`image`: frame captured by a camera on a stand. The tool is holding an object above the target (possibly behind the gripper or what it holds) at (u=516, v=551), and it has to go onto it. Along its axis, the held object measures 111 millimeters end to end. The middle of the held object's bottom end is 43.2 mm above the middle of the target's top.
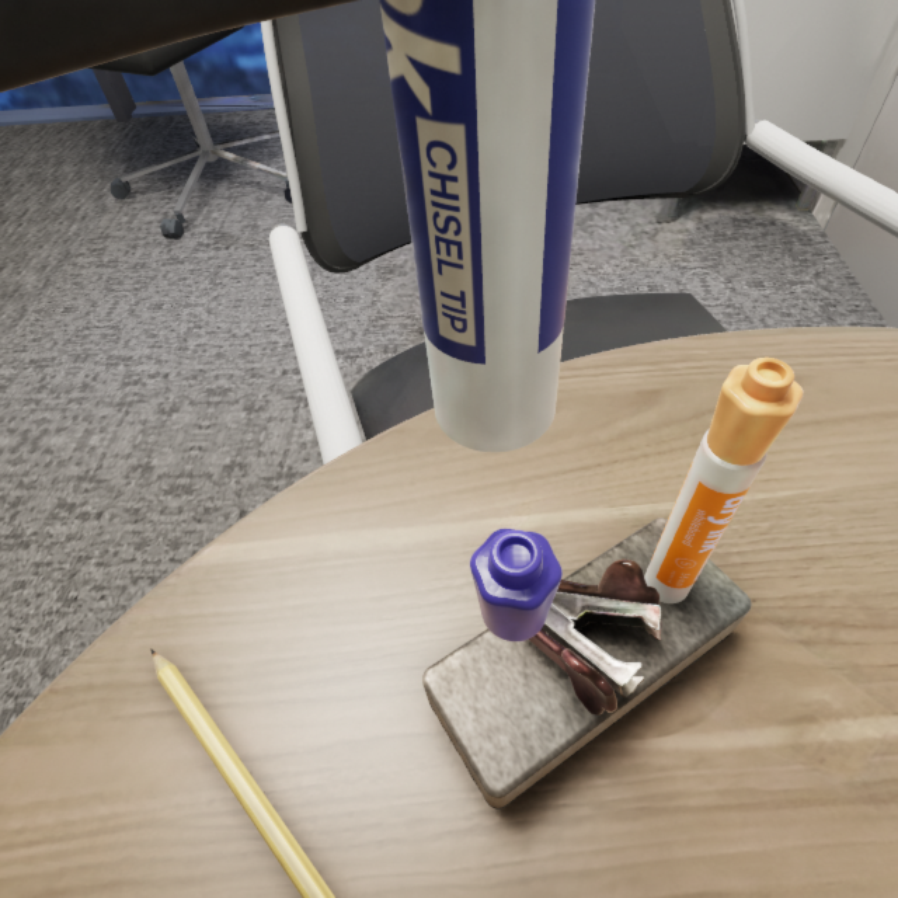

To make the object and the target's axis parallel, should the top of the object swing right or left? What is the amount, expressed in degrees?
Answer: 0 degrees

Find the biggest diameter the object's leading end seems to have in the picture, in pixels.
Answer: 120 px

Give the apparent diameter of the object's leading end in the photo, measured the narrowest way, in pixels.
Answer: 86 px

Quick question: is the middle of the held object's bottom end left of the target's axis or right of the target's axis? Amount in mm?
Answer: left, 4.1 mm

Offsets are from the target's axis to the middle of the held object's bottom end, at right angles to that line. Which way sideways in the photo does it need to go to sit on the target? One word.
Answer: right

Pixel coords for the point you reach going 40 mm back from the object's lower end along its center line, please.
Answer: (489, 113)

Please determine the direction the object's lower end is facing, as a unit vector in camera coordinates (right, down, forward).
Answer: [0.07, 0.64, 0.77]

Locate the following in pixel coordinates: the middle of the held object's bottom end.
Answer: (494, 407)

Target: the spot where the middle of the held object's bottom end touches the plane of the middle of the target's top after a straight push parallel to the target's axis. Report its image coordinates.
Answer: (496, 551)

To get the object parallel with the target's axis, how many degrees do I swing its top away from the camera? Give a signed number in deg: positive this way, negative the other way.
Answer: -1
